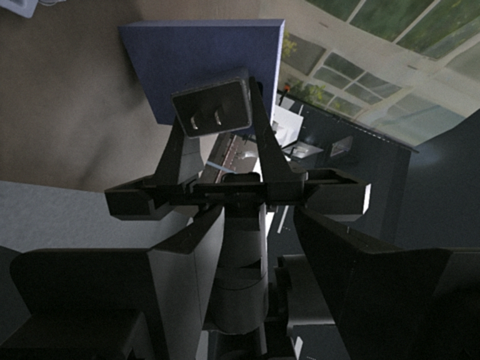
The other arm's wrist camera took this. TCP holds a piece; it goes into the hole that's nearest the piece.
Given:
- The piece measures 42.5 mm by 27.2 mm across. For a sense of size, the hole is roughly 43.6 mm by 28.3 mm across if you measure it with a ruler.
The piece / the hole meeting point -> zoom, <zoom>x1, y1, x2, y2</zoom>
<zoom>130, 40, 300, 210</zoom>
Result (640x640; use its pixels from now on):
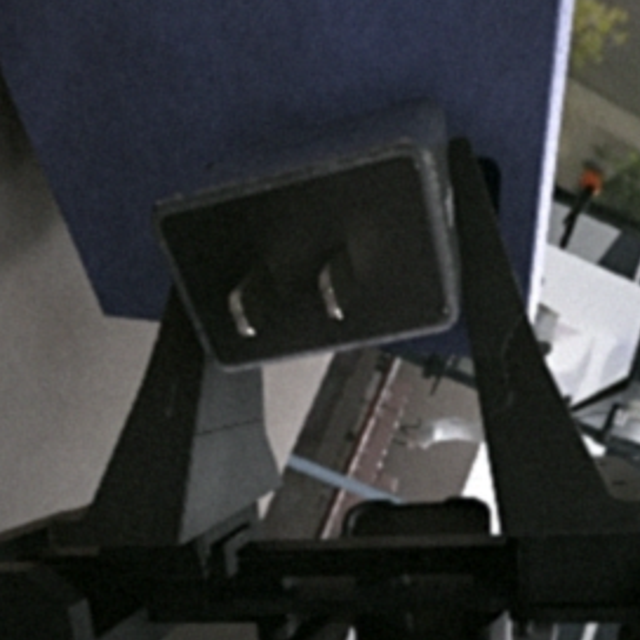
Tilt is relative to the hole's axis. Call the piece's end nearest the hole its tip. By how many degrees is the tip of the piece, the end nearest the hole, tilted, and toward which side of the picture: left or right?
10.0° to the left
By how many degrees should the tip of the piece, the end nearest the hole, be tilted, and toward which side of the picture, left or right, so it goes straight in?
10.0° to the right
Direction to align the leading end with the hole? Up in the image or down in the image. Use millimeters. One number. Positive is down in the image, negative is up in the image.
8
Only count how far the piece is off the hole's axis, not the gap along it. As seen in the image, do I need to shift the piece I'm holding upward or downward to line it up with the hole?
downward
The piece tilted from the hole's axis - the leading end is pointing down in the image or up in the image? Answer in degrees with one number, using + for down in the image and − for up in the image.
9.6
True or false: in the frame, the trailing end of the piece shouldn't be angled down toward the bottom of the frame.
False
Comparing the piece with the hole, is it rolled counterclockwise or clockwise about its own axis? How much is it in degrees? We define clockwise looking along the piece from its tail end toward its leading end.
12.6° counterclockwise
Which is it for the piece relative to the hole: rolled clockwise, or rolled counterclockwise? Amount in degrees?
12.6° counterclockwise
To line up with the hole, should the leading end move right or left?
right
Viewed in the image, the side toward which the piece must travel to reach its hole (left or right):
Right
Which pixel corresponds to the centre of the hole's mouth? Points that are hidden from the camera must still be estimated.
[402, 220]
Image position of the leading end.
[354, 192]
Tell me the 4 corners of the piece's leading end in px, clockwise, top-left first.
[237, 145], [440, 91], [465, 236], [282, 276]
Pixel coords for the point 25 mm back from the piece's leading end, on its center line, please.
[335, 223]
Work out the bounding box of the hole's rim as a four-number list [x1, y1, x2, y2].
[301, 146, 502, 287]
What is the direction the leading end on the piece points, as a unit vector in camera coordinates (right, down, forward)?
[0.07, -0.62, 0.78]
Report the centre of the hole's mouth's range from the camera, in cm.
16.5 cm
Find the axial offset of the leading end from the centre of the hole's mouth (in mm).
7
